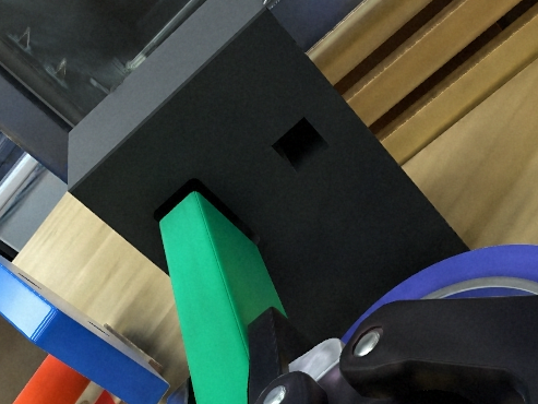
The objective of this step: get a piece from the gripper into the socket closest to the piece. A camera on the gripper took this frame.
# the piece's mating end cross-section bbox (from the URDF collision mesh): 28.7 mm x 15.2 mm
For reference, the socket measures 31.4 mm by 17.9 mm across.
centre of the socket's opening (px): (207, 228)
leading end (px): (209, 236)
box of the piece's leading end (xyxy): [156, 188, 260, 281]
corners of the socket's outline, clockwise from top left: (150, 215), (194, 175), (262, 240), (219, 276)
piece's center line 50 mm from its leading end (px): (241, 335)
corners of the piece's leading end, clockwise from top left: (156, 223), (194, 188), (260, 248), (223, 281)
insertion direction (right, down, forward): [-0.19, -0.48, 0.86]
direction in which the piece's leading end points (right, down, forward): [-0.19, -0.47, 0.86]
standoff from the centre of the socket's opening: 9 mm
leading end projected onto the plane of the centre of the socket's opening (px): (205, 223)
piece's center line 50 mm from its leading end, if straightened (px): (241, 336)
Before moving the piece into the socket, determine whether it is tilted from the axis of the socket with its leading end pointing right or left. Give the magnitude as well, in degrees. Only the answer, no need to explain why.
0°
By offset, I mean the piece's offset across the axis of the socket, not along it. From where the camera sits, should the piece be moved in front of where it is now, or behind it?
behind
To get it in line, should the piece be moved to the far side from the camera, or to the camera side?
To the far side from the camera, 2 mm.
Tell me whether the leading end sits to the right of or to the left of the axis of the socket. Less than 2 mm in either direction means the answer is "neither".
neither
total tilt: 0°
